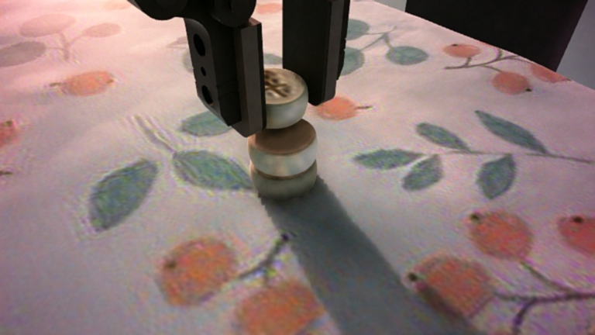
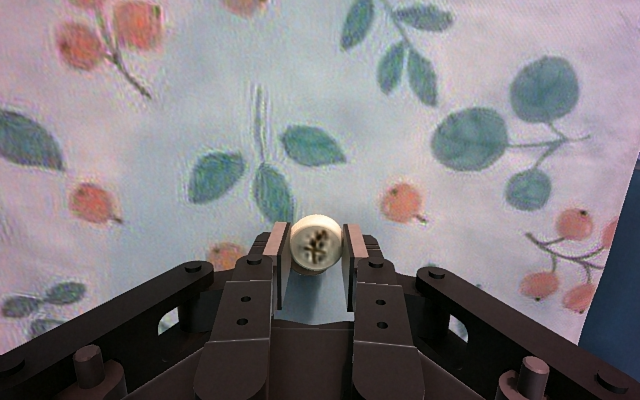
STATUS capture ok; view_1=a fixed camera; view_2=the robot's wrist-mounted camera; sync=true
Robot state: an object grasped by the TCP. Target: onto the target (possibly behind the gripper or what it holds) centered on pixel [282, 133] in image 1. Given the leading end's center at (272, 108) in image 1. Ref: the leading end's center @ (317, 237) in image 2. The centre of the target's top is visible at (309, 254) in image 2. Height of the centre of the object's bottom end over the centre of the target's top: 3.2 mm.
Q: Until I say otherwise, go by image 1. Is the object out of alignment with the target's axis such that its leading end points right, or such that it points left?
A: Left

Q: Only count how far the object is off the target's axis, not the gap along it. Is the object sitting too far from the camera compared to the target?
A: Yes

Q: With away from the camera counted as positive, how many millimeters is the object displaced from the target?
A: 10 mm

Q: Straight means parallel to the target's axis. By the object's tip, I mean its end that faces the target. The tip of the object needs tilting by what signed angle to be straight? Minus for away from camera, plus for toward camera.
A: +4°

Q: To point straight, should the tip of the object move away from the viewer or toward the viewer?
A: toward
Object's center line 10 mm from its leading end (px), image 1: (272, 85)
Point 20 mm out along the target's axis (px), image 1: (280, 82)
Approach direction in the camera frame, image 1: [0.01, 0.74, 0.67]
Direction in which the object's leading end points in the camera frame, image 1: [-0.06, 0.70, 0.71]
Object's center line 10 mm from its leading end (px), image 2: (316, 248)
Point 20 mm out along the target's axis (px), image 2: (306, 274)
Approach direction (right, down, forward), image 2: [0.03, -0.27, 0.96]
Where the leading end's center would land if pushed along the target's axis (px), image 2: (317, 234)
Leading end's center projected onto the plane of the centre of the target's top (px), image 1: (272, 116)

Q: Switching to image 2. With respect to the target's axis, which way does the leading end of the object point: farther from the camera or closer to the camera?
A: Closer

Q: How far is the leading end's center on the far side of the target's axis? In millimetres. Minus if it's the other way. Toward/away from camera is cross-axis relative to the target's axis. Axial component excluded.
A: -11

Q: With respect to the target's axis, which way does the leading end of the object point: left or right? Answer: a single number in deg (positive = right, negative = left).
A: -1

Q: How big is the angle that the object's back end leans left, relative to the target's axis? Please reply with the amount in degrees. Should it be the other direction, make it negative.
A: -1
